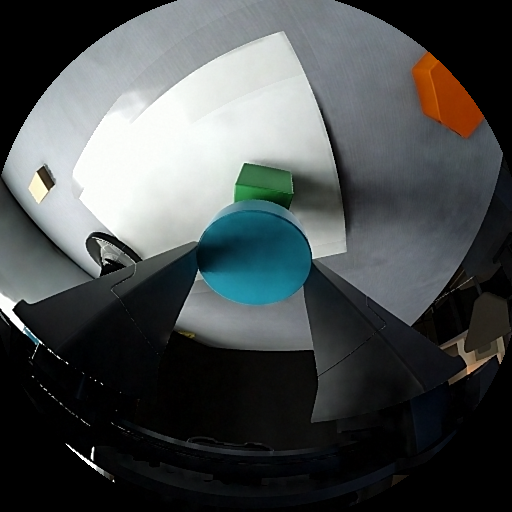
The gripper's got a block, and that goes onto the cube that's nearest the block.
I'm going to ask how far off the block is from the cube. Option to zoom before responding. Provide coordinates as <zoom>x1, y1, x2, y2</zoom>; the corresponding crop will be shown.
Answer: <zoom>180, 150, 350, 320</zoom>
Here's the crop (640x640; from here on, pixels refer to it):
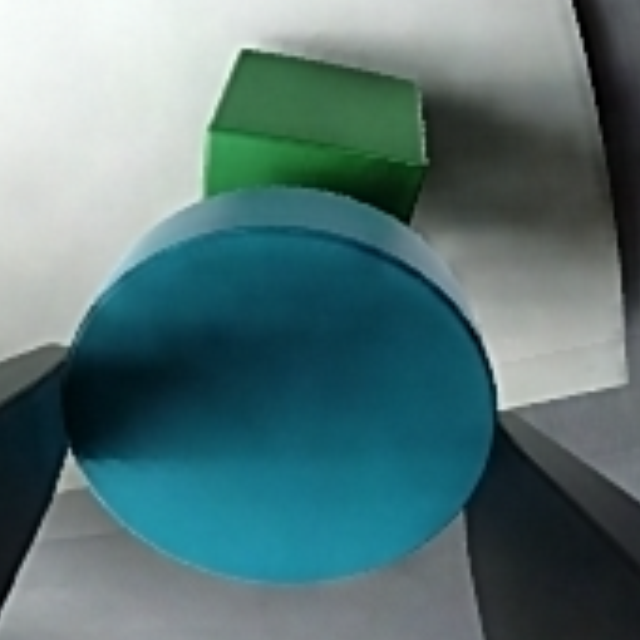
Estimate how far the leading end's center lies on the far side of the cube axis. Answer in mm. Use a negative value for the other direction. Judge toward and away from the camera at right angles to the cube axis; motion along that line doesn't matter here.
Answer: 14
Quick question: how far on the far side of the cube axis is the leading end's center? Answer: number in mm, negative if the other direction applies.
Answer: 14
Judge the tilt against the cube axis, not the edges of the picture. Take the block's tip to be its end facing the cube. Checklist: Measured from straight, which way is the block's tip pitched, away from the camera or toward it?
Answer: The tip is pitched 17° away from the camera.
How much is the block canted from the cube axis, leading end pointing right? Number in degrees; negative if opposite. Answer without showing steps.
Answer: -1
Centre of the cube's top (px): [301, 233]
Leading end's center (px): [282, 373]
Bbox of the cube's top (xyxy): [193, 127, 431, 323]
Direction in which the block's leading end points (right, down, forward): [0.05, -0.57, 0.82]
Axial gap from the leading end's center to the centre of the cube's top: 12 mm
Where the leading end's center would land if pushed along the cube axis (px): [291, 310]
